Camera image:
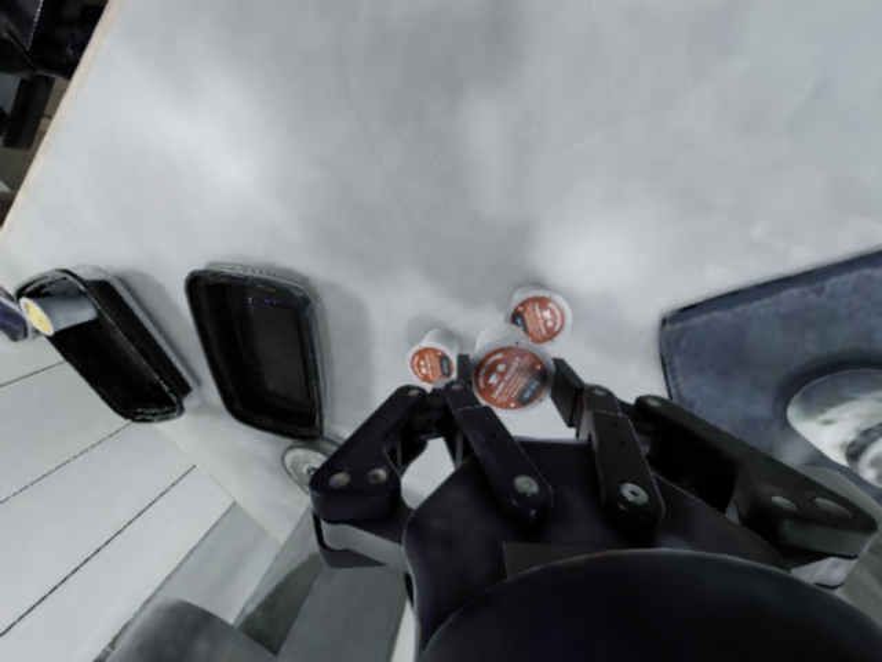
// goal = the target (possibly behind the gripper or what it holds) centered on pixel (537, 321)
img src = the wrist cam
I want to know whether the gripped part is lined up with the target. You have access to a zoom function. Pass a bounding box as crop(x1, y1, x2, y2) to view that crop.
crop(400, 230, 610, 440)
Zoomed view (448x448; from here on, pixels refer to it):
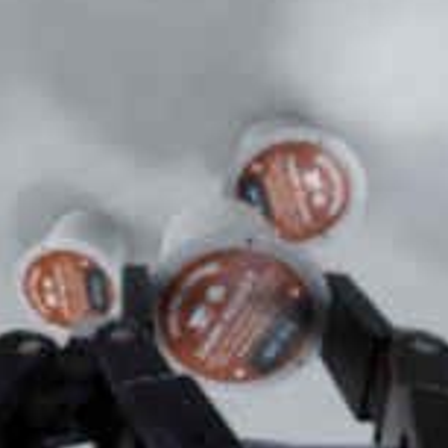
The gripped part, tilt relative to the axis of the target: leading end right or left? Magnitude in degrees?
7 degrees left
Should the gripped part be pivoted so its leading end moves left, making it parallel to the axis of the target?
no
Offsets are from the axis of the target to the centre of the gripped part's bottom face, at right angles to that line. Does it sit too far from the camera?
Yes.
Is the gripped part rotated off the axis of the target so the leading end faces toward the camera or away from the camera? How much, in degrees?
4 degrees away
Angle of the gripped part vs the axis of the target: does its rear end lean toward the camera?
yes
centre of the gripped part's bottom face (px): (217, 249)
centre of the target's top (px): (291, 194)
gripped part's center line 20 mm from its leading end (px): (224, 276)
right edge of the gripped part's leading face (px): (274, 243)
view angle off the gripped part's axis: 25 degrees
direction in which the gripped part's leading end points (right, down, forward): [0.10, -0.36, 0.93]
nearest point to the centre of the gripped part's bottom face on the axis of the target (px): (300, 236)
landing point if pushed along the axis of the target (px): (219, 207)
